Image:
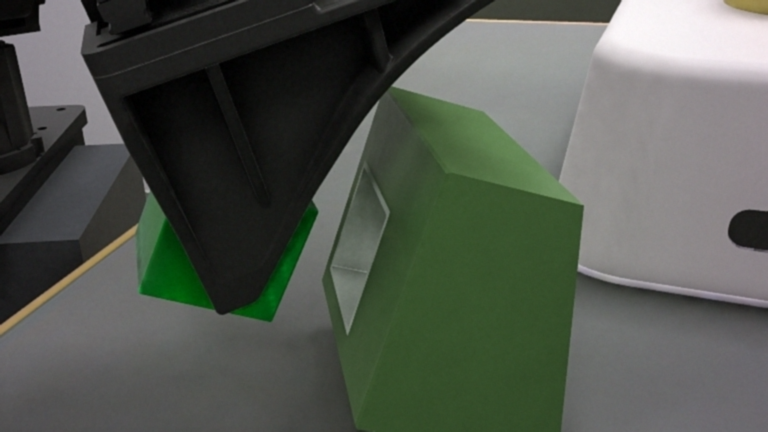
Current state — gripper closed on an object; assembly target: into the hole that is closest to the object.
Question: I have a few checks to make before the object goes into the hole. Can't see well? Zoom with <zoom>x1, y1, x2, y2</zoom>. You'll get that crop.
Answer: <zoom>20, 22, 430, 432</zoom>
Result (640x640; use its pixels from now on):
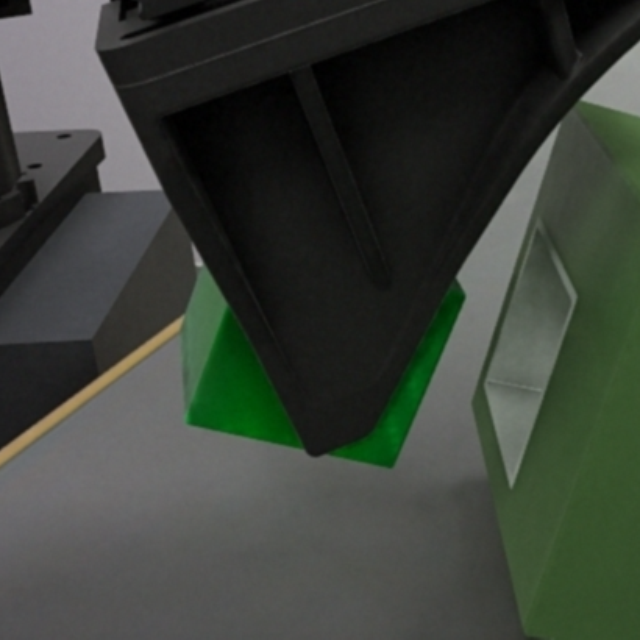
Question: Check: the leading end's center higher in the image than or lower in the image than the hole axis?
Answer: Lower
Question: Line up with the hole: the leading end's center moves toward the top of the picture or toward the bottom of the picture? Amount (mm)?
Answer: Up, 3 mm
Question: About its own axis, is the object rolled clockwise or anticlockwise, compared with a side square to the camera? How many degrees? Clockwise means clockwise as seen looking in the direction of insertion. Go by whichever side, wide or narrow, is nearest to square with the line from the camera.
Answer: Clockwise, 21.3°
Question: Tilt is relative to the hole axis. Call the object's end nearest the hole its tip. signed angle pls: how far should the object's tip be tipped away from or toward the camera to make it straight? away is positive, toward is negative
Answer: -9.1°
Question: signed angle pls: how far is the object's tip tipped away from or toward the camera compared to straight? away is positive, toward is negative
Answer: +9.1°
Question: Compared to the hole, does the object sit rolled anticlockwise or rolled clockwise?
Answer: Anticlockwise
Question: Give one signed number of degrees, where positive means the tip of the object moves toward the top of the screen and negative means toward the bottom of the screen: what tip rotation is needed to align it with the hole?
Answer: 3.3
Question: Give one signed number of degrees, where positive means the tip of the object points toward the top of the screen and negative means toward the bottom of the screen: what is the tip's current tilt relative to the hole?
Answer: -3.3
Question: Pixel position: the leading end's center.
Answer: [409, 339]
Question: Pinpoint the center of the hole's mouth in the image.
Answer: [525, 345]
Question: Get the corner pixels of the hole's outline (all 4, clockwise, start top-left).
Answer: [537, 226], [572, 301], [512, 477], [487, 381]
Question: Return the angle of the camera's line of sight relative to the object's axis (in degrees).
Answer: 71.4°
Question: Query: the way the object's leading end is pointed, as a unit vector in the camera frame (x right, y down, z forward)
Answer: [0.87, 0.26, 0.43]
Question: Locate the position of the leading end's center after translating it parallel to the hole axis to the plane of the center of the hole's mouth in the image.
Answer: [521, 362]
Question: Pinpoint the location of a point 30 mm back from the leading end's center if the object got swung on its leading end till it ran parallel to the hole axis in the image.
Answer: [256, 307]
